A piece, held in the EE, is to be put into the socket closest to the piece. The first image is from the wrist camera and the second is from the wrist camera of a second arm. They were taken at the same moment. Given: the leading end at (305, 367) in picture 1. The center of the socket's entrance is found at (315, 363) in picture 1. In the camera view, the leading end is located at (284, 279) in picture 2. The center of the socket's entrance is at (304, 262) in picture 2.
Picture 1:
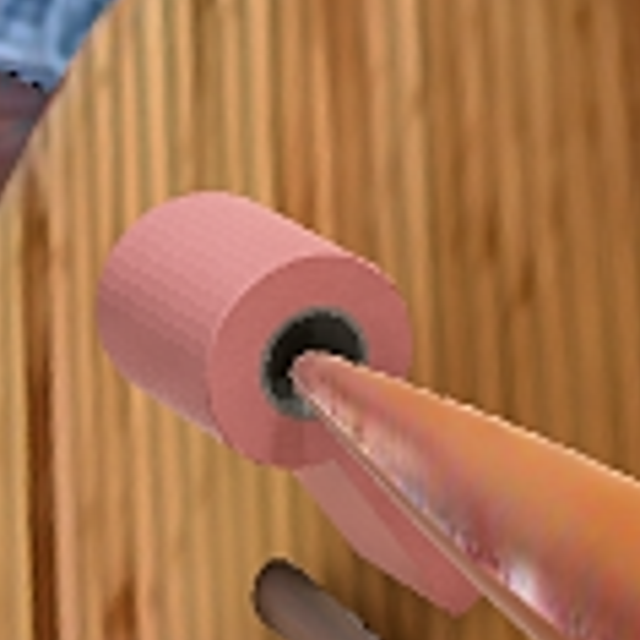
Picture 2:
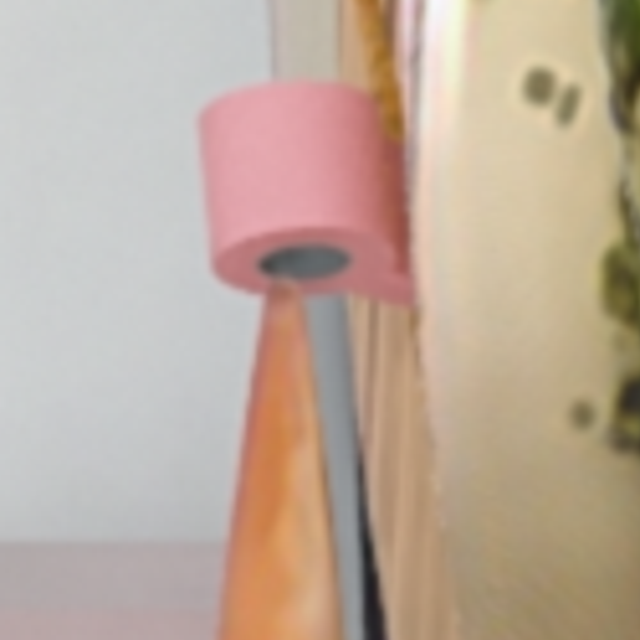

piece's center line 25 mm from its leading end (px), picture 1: (395, 430)
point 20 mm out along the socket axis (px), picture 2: (315, 368)
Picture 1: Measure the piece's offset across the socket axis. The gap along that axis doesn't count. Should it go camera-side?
No.
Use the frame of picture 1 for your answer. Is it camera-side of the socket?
Yes.
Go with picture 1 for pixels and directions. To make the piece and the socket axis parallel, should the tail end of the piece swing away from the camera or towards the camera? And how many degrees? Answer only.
6° away
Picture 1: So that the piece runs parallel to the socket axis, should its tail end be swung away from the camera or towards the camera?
away
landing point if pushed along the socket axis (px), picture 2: (282, 263)
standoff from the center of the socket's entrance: 3.1 mm
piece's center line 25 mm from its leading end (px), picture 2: (282, 413)
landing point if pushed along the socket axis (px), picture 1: (292, 360)
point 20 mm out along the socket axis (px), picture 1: (400, 413)
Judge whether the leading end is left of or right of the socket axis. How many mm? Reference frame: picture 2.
3.9 mm left
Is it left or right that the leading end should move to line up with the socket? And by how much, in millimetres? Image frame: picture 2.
3.9 mm right
